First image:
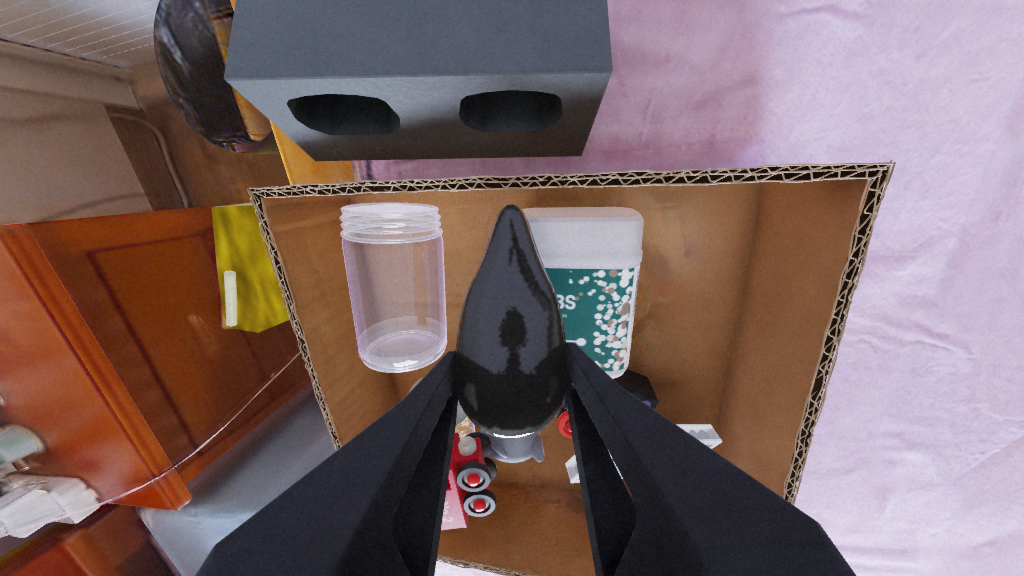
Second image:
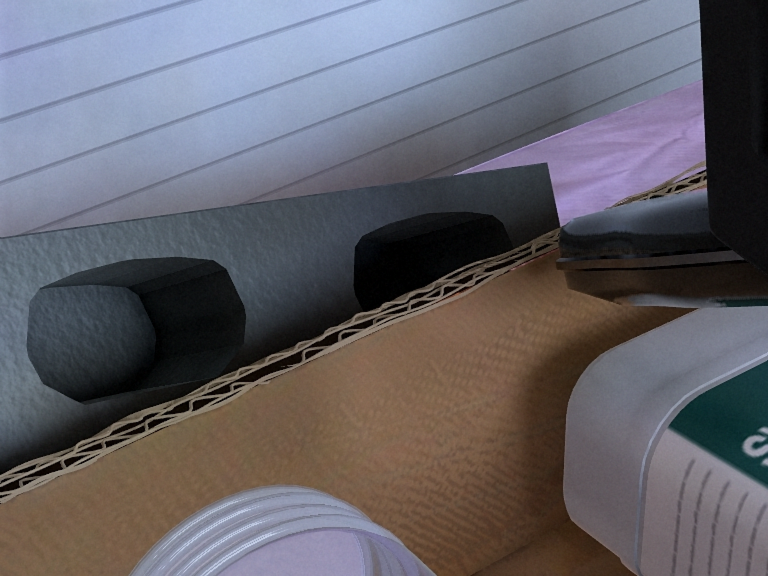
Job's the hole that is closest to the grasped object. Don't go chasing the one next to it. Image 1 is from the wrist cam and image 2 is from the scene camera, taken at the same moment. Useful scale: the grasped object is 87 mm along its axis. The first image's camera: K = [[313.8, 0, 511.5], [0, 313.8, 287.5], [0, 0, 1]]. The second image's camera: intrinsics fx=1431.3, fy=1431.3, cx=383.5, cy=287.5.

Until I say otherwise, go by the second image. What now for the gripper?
Swing the grasped object's tail end 4.1° up in the image, pivoting on its leading end. Shift the grasped object 4 mm up in the image. Then slide it straight in.
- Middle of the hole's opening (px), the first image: (510,112)
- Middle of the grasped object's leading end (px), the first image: (511,205)
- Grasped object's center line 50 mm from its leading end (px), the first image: (511,335)
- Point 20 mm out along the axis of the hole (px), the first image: (511,159)
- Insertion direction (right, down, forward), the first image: [-0.01, -0.99, 0.17]
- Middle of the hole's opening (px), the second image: (438,269)
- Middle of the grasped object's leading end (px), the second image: (565,260)
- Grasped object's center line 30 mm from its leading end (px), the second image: (691,247)
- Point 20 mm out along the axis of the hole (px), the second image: (502,254)
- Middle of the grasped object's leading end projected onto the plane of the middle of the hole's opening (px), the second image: (441,288)
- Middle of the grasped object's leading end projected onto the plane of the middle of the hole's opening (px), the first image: (510,119)
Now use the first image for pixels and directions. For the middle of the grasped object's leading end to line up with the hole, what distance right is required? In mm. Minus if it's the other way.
0
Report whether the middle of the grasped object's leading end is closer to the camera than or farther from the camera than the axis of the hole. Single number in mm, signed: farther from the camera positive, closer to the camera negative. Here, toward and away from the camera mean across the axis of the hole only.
4
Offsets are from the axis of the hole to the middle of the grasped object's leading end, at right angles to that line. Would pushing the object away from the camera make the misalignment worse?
Yes
